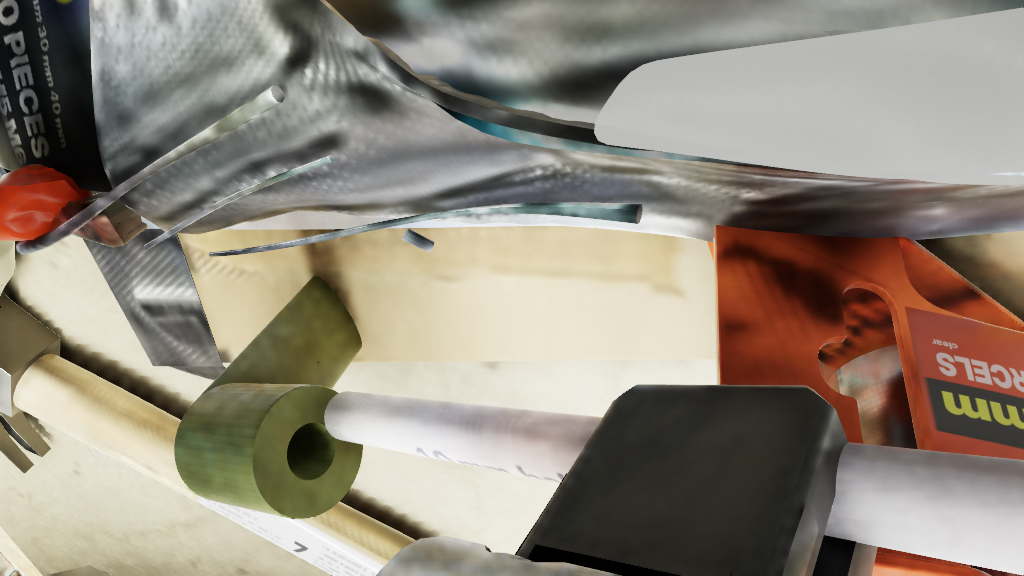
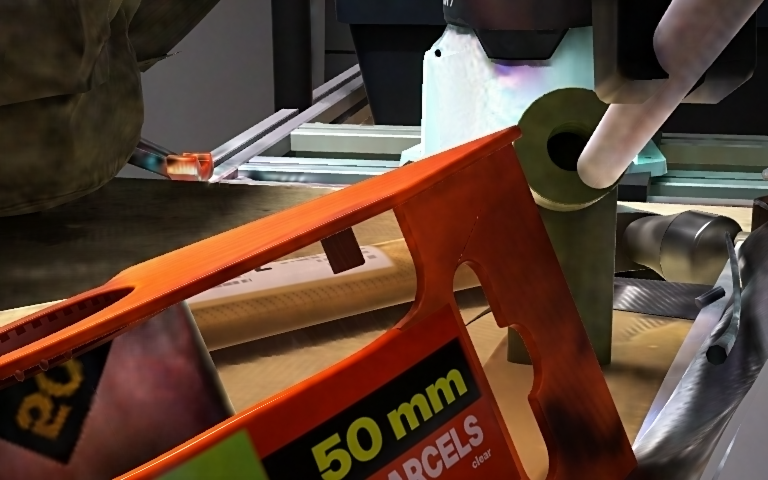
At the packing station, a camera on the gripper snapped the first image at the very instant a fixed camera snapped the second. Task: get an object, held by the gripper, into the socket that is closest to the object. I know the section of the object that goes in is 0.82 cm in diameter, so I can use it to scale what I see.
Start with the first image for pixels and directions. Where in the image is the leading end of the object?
(344, 415)
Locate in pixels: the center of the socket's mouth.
(311, 451)
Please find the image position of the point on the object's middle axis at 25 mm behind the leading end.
(436, 428)
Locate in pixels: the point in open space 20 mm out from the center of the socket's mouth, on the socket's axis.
(387, 460)
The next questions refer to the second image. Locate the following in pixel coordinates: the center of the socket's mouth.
(572, 145)
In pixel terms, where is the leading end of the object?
(598, 167)
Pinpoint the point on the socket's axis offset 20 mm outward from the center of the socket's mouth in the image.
(580, 134)
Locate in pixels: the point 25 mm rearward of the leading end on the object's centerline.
(618, 139)
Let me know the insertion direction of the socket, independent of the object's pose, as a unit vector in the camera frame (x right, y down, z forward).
[0.08, 0.03, 1.00]
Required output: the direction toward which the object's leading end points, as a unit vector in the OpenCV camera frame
[0.03, 0.13, 0.99]
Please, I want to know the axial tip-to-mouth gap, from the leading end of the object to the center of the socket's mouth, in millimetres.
7.6
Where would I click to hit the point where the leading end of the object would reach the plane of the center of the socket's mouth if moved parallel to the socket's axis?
(595, 170)
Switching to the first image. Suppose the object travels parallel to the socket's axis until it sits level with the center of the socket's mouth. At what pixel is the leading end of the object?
(317, 413)
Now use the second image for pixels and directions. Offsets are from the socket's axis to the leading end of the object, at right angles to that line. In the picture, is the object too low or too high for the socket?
It's too low in the picture.
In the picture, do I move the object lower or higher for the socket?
Move it higher in the picture.
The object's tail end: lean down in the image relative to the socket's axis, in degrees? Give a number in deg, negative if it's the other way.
-6
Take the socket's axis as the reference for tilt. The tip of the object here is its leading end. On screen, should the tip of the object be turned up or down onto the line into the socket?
up
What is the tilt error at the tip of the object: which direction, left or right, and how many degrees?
Left, 3°
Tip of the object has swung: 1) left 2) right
1
